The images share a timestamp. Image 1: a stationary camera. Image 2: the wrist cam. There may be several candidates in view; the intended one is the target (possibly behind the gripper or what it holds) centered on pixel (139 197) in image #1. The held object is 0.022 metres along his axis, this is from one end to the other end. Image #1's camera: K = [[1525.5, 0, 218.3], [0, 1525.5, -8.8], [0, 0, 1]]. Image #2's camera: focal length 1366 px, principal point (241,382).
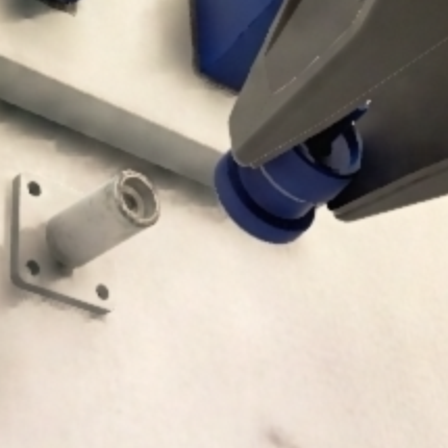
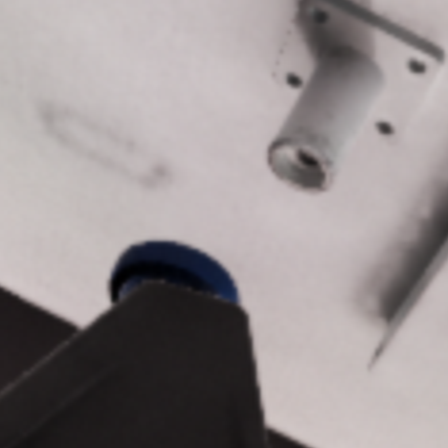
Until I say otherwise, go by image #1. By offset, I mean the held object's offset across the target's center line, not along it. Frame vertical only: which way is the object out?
Toward the bottom
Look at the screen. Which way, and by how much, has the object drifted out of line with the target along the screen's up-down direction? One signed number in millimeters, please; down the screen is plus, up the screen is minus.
+8.1 mm
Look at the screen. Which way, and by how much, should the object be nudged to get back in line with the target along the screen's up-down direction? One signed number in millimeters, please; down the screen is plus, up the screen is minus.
-8.1 mm
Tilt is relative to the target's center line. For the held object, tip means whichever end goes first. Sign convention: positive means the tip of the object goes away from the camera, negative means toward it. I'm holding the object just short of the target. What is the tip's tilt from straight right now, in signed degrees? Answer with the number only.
2.6
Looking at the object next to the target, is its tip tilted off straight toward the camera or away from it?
Its tip is tilted off away from the camera.
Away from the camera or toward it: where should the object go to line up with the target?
Toward it
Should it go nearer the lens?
Yes
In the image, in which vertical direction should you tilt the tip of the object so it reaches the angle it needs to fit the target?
Up
